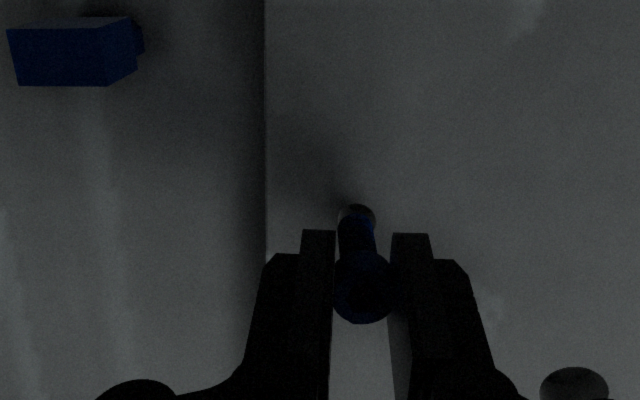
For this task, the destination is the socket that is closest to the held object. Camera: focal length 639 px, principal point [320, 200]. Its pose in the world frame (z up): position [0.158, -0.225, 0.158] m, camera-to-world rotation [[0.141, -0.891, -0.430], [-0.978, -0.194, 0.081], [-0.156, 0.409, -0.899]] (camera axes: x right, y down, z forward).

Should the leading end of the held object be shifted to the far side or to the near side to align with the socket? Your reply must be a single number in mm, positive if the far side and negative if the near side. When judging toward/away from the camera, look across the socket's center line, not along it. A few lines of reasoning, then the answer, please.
Leading end at [354, 228], socket at [356, 221]
Gap along the axis ≈ 4.7 mm
Pushed straight in, it lands at [356, 219]
Its miss has a component of 1.5 px to the near side
Scale that way ≈ 3.7 px/mm
Offset = 1.5 / 3.7 = 0.4 mm
Answer: 0.4
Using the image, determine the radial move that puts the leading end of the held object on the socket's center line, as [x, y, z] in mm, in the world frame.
[-0.4, 0.0, 0.0]
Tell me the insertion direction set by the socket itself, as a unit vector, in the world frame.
[0.00, 0.00, -1.00]
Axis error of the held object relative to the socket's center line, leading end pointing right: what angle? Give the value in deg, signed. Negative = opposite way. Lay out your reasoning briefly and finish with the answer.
Leading end at [354, 228]
20 mm back along its center line: [361, 275]
If it were straight, that would be at [344, 271]
The difference has a component of 17.1 px right
At about 4.86 px/mm, that's 17.1 / 4.86 = 3.5 mm
Its tail end leans asin(3.5 / 20) = 10° that way, so its leading end points left
Answer: -10
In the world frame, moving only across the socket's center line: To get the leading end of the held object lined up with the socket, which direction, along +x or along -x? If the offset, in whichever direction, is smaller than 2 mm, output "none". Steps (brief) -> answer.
Move right ≈ 0.0 mm, along [-0.04, -1.00, 0.00]
Move to the far side ≈ 0.4 mm, along [-1.00, 0.04, 0.00]
x: 0.0 × -0.04 + 0.4 × -1.0 = -0.4 mm
Answer: none
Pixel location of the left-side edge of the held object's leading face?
[337, 225]
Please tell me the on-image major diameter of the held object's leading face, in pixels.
36 px
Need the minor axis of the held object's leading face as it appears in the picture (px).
31 px
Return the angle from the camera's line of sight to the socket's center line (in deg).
27°
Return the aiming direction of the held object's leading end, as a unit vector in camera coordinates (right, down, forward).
[-0.02, -0.45, 0.89]
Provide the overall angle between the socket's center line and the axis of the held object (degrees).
10°
